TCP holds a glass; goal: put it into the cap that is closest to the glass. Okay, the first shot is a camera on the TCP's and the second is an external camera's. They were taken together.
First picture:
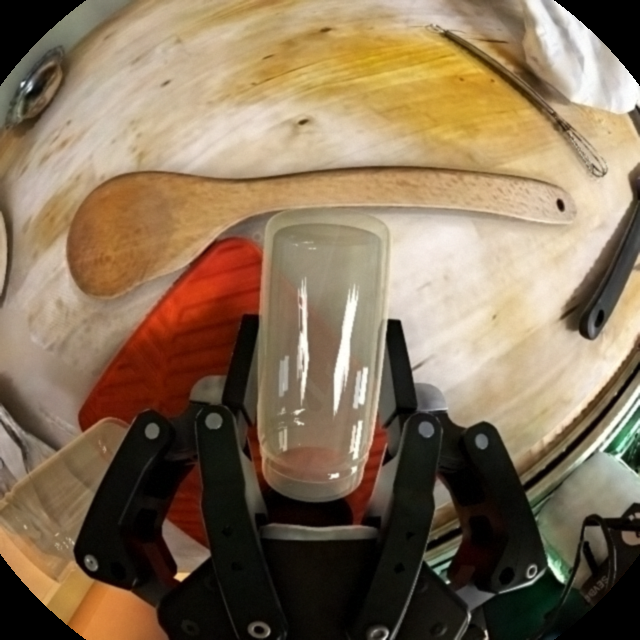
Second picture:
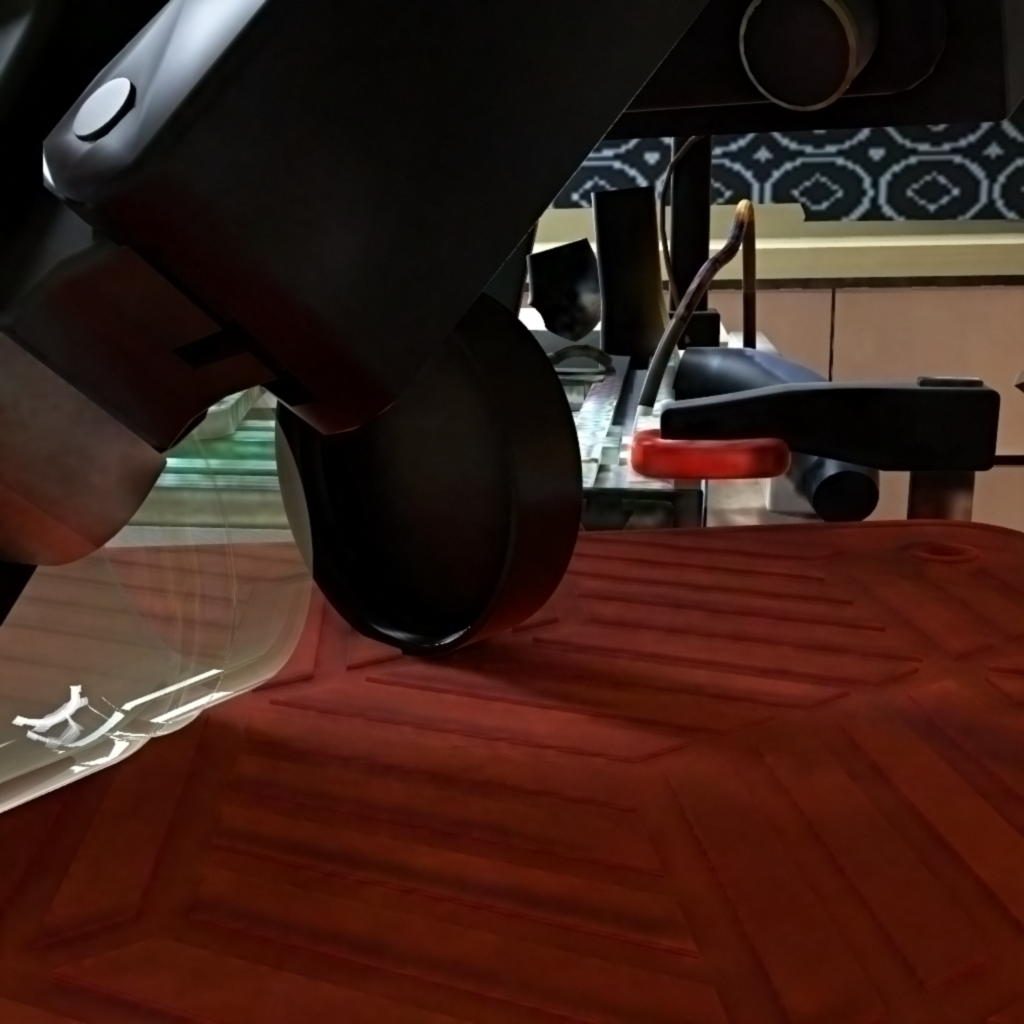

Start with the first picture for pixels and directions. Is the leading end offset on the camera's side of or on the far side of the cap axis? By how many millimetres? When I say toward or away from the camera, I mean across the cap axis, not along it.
Camera's side, 0.5 mm

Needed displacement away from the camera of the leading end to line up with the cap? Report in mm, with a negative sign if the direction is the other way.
0.5

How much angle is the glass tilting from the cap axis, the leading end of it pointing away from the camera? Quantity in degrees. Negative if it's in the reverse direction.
-1

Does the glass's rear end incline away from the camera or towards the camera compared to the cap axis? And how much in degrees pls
Away, 1°
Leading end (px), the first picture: (312, 469)
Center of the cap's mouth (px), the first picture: (304, 511)
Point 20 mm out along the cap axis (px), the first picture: (309, 484)
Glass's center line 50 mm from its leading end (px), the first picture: (320, 363)
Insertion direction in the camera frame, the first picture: [-0.16, 0.98, 0.13]
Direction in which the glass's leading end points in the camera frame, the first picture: [-0.07, 0.99, 0.10]
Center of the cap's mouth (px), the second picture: (383, 474)
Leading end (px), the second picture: (185, 511)
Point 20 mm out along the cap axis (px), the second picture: (258, 500)
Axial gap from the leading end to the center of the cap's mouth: 30.1 mm
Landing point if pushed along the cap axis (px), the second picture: (383, 471)
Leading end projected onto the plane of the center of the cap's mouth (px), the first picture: (304, 512)

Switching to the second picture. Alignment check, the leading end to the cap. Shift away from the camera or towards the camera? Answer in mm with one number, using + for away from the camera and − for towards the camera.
0.1
